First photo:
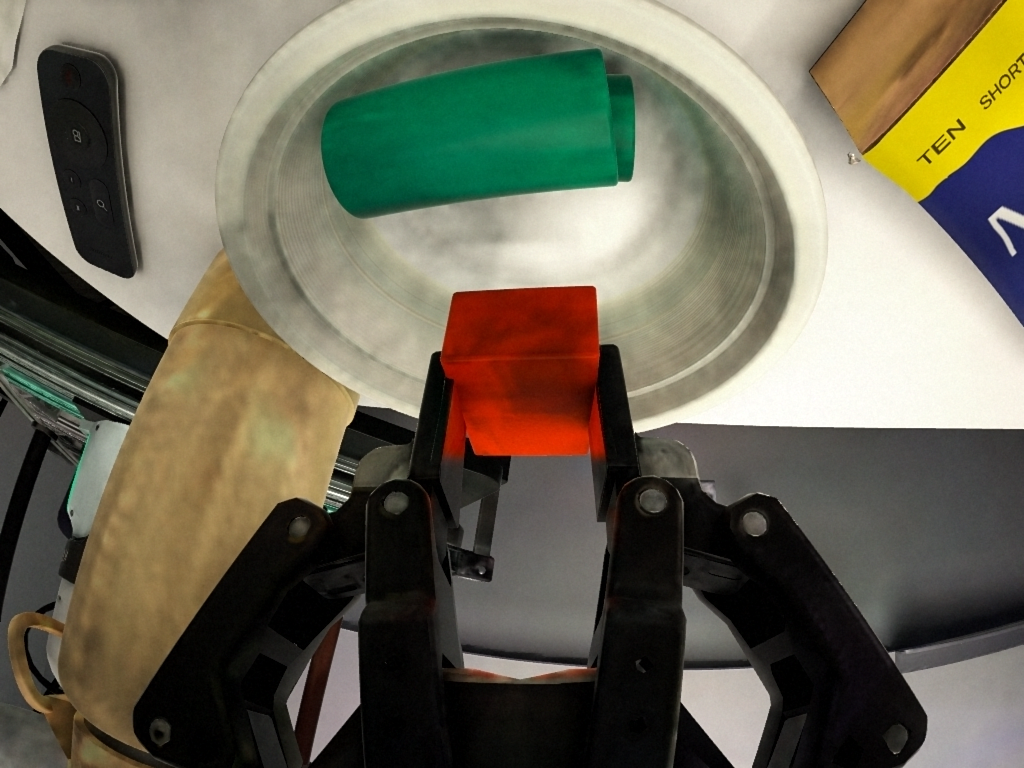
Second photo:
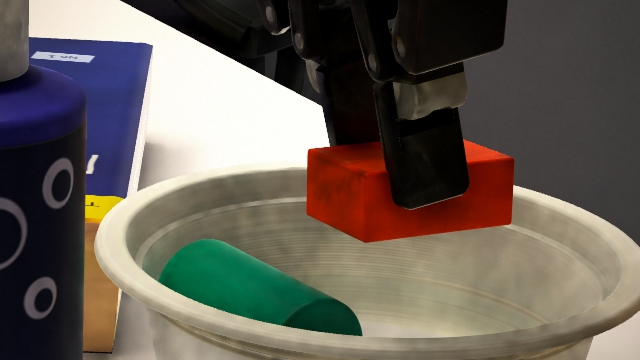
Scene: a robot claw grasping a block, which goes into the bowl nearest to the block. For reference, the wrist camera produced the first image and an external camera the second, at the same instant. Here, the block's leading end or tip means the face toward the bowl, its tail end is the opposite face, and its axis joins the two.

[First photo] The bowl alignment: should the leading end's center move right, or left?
left

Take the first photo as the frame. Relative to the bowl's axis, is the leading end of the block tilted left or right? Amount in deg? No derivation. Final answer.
3.5° left

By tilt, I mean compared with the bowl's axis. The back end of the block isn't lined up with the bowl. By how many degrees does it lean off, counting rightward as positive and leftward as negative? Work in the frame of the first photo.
+3.5°

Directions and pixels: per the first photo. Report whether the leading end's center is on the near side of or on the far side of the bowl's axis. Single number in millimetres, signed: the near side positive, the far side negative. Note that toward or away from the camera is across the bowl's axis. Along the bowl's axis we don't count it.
-13

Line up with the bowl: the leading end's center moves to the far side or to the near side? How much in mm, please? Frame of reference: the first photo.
13 mm to the near side

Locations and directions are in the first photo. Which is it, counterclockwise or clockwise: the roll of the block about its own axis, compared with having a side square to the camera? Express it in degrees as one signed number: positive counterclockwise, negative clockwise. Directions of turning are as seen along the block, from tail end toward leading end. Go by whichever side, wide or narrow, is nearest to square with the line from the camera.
5.3

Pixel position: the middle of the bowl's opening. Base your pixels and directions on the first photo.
x=504, y=303

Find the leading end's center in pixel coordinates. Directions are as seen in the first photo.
x=529, y=349

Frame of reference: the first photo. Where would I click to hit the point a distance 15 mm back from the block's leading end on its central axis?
x=526, y=398

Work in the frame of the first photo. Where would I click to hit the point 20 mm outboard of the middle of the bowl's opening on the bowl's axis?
x=492, y=370

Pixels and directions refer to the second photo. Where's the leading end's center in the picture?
x=408, y=220

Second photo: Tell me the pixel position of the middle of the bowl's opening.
x=373, y=243

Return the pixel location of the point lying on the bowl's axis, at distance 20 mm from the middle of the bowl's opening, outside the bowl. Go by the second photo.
x=378, y=175

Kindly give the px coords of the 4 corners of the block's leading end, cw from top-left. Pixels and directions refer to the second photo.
x=305, y=215, x=452, y=198, x=512, y=225, x=360, y=245

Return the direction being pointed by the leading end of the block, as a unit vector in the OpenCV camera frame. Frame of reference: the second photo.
[-0.02, 0.97, 0.25]

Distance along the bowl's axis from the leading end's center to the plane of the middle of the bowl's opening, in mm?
3 mm

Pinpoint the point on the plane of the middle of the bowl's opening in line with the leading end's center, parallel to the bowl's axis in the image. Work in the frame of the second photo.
x=407, y=231

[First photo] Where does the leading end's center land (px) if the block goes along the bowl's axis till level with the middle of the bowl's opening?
x=530, y=339
